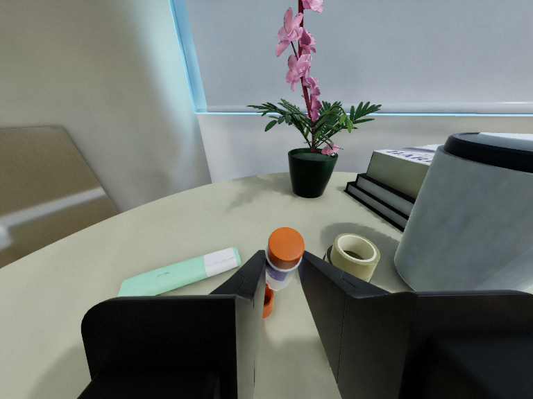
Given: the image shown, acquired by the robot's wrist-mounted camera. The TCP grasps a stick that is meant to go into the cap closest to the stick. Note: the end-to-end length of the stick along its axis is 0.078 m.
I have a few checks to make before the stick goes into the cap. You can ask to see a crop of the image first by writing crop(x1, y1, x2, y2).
crop(190, 200, 330, 340)
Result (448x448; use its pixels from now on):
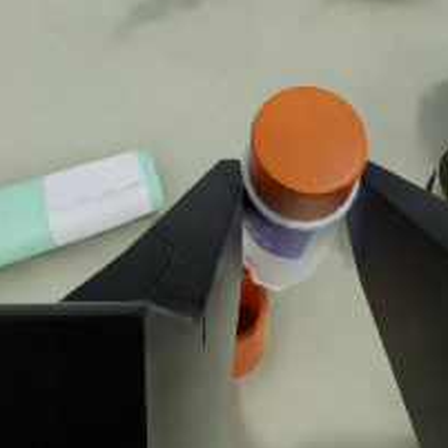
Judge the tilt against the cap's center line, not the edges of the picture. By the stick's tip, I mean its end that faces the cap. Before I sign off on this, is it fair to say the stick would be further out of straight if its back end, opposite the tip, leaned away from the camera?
No
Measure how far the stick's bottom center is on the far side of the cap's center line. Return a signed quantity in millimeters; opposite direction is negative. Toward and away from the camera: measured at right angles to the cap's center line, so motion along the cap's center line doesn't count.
7.5
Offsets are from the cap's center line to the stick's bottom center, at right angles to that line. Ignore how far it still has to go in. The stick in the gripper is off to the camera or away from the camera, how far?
Away from the camera, 7.5 mm.
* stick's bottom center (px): (274, 256)
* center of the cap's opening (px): (227, 301)
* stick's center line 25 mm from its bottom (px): (282, 230)
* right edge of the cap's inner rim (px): (262, 300)
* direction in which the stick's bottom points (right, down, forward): [-0.03, 0.63, 0.78]
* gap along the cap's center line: 7.9 mm
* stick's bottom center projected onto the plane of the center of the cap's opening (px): (274, 273)
